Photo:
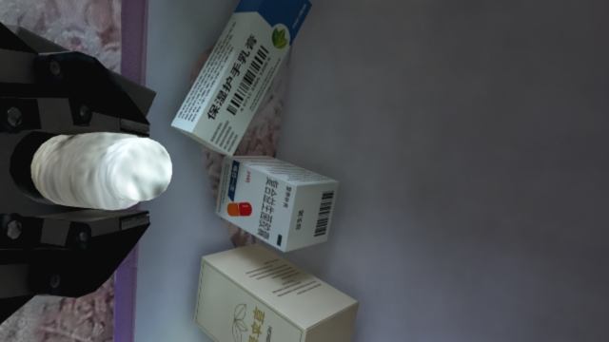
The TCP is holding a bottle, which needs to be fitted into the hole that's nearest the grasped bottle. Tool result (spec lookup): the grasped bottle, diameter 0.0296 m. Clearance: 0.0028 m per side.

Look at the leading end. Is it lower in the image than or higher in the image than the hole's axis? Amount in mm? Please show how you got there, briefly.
Leading end at [68, 169], hole at [60, 165]
Gap along the axis ≈ 5.5 mm
Pushed straight in, it lands at [64, 166]
Its miss has a component of 2.0 px down in the image
Scale that way ≈ 2.25 px/mm
Offset = 2.0 / 2.25 = 0.9 mm
Final answer: lower, 0.9 mm

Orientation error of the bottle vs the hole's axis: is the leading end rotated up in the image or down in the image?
down

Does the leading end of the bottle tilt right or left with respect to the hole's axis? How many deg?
left, 14°
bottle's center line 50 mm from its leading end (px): [138, 169]
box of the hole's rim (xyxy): [9, 124, 104, 204]
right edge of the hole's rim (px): [104, 156]
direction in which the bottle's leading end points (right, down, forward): [-0.82, 0.00, 0.57]
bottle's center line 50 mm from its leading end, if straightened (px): [110, 208]
